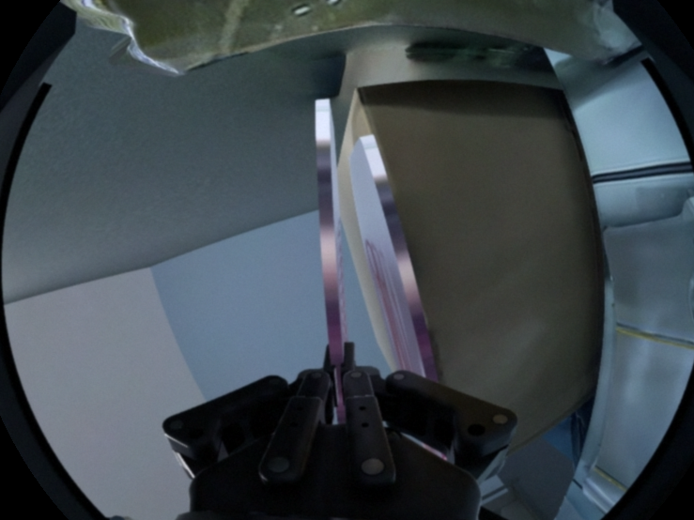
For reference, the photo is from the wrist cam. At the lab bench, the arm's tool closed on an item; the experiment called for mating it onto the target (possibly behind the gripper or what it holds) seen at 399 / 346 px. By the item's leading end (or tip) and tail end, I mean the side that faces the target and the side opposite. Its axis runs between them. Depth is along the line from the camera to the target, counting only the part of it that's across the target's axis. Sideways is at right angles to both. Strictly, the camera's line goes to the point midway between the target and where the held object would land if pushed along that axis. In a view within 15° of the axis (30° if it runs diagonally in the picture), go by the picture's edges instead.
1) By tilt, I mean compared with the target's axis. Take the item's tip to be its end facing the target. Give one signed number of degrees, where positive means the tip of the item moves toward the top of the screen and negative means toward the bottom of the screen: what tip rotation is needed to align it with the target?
14
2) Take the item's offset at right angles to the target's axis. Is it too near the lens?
Yes
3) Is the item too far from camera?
No
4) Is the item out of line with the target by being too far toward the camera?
Yes
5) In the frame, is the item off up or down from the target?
up
